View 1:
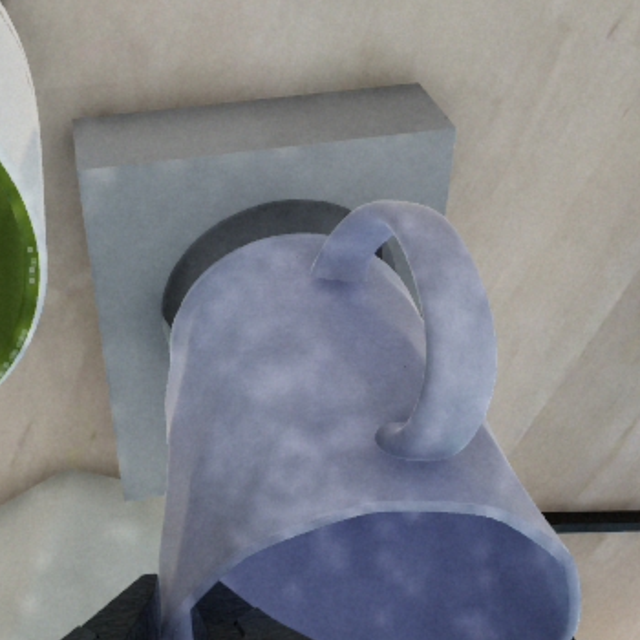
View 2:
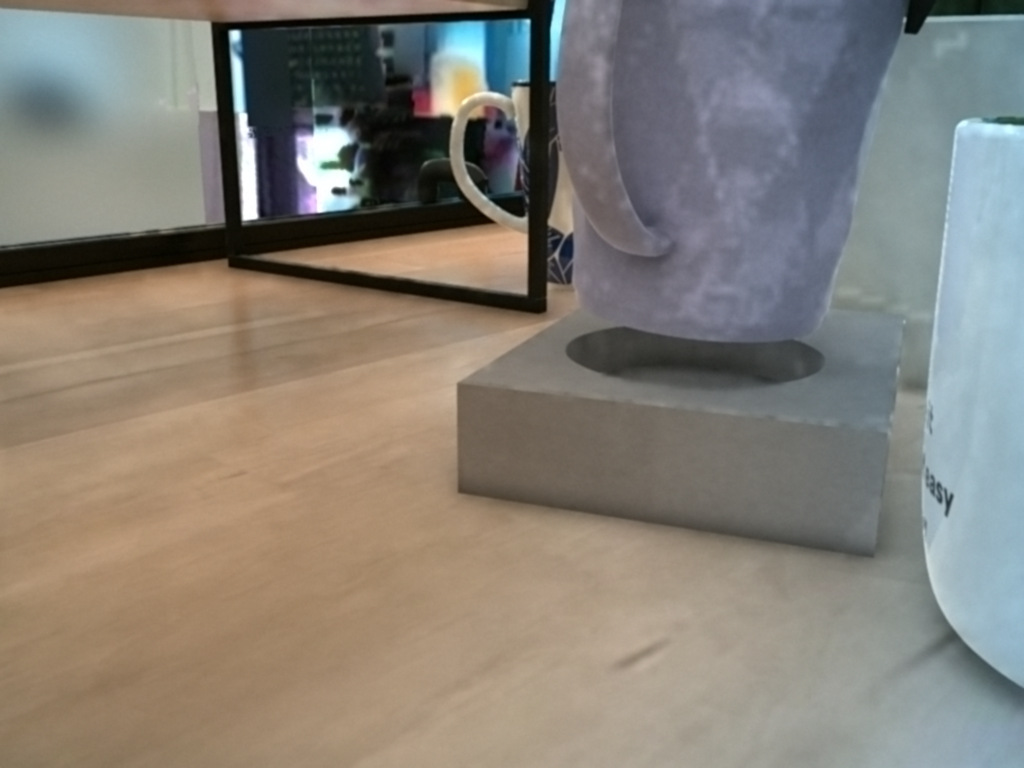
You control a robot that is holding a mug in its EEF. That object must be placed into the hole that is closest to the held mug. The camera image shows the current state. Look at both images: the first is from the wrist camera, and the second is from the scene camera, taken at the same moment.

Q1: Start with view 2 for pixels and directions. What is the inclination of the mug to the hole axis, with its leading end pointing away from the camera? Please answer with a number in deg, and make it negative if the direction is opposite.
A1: 2
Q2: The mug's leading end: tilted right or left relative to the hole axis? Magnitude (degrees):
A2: Left, 4°
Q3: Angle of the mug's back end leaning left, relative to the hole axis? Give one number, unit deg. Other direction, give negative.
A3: -4
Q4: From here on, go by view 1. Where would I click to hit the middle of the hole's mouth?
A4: (281, 302)
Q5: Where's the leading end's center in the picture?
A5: (290, 331)
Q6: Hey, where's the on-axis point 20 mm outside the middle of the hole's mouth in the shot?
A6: (297, 345)
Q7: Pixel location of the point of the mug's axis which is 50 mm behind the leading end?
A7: (324, 460)
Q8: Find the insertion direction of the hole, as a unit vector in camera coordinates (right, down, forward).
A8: [-0.20, -0.56, 0.81]
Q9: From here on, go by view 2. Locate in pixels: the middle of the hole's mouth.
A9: (692, 351)
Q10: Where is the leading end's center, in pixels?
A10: (696, 307)
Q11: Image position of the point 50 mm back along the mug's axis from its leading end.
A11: (719, 124)
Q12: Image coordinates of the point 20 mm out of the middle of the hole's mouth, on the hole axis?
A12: (696, 282)
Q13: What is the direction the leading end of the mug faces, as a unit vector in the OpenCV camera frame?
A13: [-0.07, 0.94, 0.32]
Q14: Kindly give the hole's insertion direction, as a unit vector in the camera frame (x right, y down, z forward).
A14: [0.00, 0.96, 0.28]
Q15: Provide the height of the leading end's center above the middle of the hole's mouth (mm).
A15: 12.8 mm
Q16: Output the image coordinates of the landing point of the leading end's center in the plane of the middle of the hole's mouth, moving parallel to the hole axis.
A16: (694, 351)
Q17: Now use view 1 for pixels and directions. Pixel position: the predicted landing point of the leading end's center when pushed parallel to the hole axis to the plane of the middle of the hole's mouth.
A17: (280, 304)
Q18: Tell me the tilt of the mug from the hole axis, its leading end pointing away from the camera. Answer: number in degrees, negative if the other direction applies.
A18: 2
